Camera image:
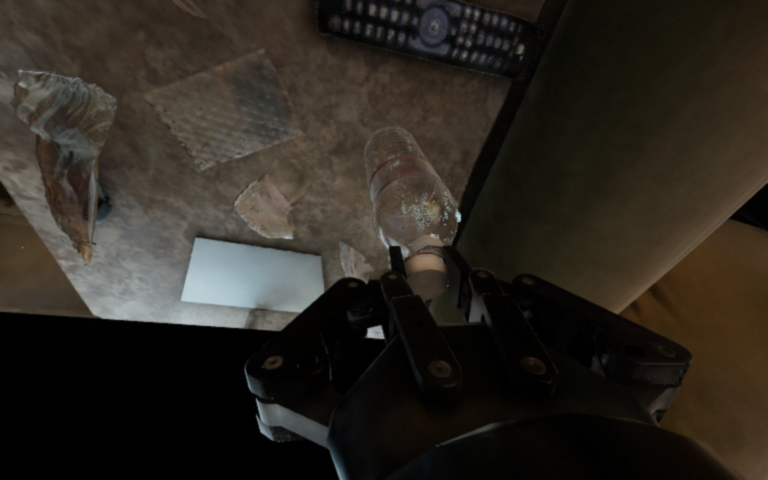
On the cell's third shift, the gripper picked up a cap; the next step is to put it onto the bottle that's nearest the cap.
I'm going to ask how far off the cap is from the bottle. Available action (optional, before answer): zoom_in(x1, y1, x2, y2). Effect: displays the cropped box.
zoom_in(370, 230, 470, 330)
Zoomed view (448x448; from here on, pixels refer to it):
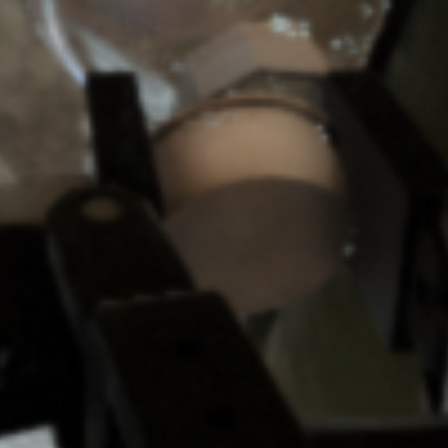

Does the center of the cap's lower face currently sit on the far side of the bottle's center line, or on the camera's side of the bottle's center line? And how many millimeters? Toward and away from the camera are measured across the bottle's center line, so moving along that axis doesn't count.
Camera's side, 5.8 mm

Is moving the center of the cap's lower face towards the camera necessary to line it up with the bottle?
No

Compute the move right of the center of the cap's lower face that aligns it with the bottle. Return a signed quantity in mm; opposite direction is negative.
+6.4

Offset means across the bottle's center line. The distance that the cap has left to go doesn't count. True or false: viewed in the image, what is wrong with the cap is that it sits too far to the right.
False

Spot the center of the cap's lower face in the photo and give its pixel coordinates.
(232,174)

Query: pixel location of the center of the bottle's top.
(266,132)

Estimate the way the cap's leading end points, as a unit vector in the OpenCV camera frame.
[-0.11, -0.62, 0.78]

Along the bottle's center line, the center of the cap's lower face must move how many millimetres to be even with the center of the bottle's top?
11.5 mm

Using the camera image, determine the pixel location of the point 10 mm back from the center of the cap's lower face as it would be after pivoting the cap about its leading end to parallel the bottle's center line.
(249,227)

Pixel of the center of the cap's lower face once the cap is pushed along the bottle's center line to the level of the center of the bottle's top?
(214,118)
